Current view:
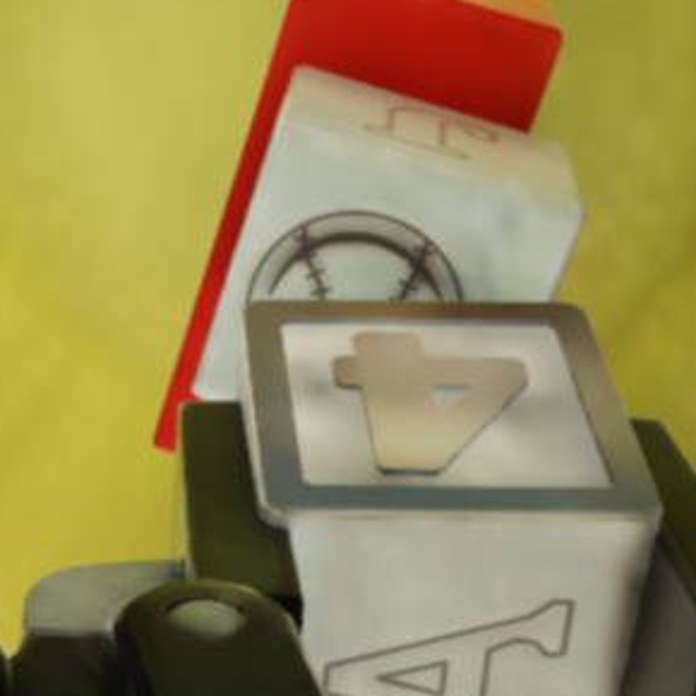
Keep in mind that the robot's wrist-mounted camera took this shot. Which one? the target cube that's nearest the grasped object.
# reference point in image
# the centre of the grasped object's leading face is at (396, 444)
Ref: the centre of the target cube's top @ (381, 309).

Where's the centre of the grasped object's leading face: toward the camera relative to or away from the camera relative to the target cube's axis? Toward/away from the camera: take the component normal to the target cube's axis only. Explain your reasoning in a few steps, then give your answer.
Leading end at (396, 444), target cube at (381, 309)
Gap along the axis ≈ 16.6 mm
Pushed straight on, it lands at (399, 384)
Its miss has a component of 73.5 px away from the camera
Scale that way ≈ 9.82 px/mm
Offset = 73.5 / 9.82 = 7.5 mm
Final answer: away
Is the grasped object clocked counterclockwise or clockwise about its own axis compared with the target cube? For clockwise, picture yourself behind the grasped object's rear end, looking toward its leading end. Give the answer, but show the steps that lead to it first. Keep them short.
Across its leading end, its midline runs from (233, 444) to (560, 445)
Matched to the target cube, that would run from (239, 410) to (550, 478)
So it's rolled about 14° counterclockwise
Final answer: counterclockwise
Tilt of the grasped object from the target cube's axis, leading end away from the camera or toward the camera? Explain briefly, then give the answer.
If it were straight, the grasped object would be seen about 21° from end-on
It's seen about 35° from end-on
Its rear end leans 35 - 21 = 14° away from the camera, so its leading end points toward the camera
Final answer: toward
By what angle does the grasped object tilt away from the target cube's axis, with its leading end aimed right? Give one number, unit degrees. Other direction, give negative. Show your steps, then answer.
Leading end at (396, 444)
30 mm back along its center line: (447, 664)
If it were straight, that would be at (389, 585)
The difference has a component of 64.5 px right
At about 13.39 px/mm, that's 64.5 / 13.39 = 4.8 mm
Its rear end leans asin(4.8 / 30) = 9° that way, so its leading end points left
Final answer: -9
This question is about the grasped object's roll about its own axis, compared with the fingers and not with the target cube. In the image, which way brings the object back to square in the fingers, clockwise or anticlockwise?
clockwise
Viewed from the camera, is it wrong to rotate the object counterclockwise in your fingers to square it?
Yes
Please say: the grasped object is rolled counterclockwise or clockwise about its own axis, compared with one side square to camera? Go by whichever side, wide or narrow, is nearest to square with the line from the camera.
clockwise
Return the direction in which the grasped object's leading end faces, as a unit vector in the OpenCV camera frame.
[0.01, -0.53, 0.85]
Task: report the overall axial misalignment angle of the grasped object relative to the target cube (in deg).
16°
